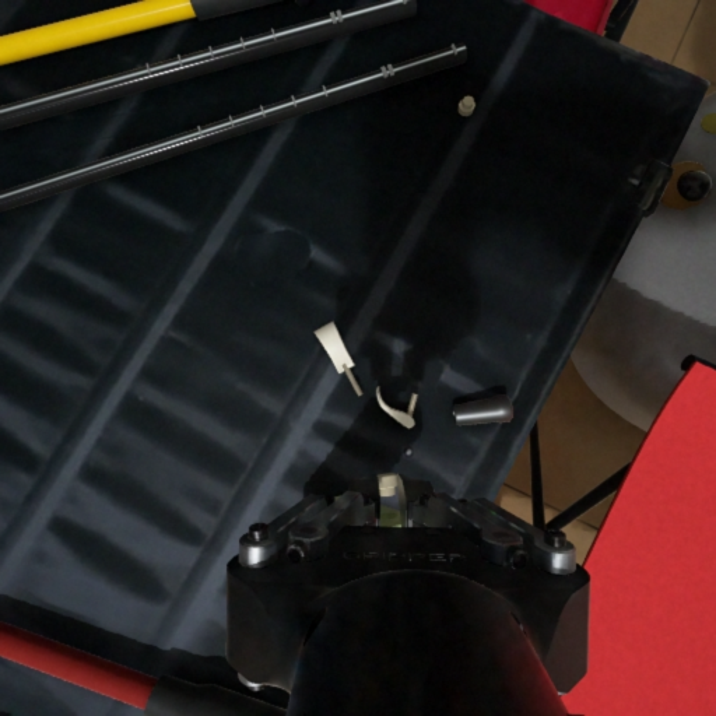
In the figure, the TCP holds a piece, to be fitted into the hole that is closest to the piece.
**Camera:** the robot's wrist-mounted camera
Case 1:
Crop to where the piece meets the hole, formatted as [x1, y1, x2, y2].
[290, 440, 430, 580]
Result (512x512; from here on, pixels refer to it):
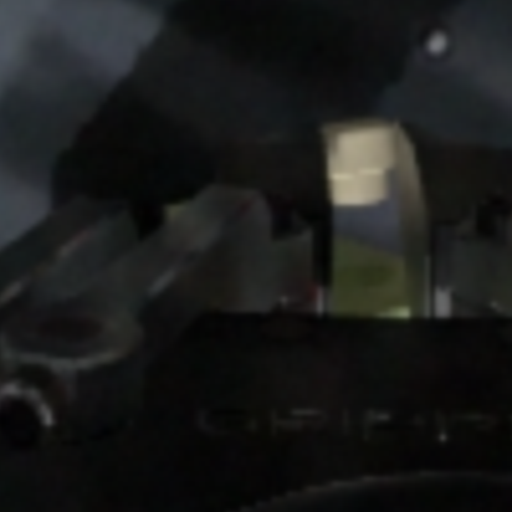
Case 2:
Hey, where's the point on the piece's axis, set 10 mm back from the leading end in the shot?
(352, 125)
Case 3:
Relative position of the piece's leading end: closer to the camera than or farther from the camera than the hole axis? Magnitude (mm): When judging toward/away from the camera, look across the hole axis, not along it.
Can't tell exactly from this view: somewhere between 14 mm closer and 1 mm closer. I'd look again from closer, or from another side.
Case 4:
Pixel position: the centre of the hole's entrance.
(352, 278)
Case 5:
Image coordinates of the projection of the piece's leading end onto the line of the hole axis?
(341, 190)
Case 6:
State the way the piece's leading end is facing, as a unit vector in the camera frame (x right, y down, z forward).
[0.11, 0.98, -0.15]
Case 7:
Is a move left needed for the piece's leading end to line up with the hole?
yes
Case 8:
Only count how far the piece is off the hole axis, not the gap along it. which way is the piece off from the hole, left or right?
right
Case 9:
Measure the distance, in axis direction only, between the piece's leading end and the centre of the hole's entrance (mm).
12
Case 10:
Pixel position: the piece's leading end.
(360, 199)
